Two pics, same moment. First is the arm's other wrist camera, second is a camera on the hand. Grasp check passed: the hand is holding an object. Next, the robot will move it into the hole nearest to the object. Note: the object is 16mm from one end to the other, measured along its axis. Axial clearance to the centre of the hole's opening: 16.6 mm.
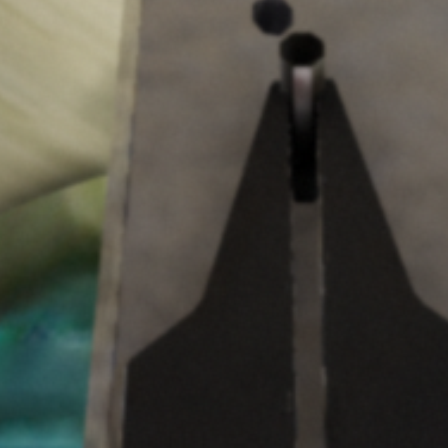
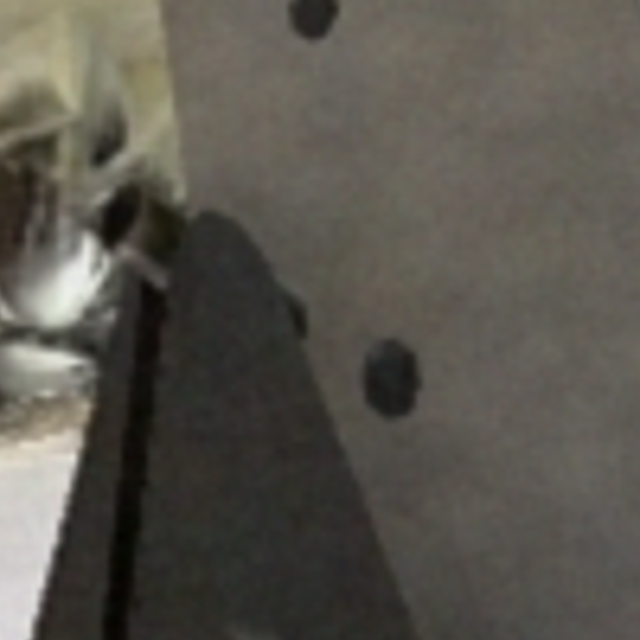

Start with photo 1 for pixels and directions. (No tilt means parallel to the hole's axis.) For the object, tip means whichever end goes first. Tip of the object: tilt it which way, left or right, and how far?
16.2° to the left

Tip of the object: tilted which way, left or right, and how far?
16.2° to the right

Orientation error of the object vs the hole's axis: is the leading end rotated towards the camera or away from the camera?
towards

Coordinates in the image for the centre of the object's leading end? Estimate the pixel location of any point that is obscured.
(304,184)

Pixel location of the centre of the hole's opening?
(271,267)

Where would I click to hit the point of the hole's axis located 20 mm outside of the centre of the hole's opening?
(310,165)

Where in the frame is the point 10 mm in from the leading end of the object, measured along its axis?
(302,103)

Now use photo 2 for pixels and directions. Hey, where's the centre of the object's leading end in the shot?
(286,326)

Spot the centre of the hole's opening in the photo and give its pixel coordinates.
(390,378)

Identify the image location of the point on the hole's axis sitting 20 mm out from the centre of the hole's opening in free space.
(260,314)

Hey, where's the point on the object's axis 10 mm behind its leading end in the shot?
(186,260)

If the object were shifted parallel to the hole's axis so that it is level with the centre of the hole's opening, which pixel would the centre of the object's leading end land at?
(392,379)

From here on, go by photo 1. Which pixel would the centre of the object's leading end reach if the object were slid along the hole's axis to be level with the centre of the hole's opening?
(273,267)
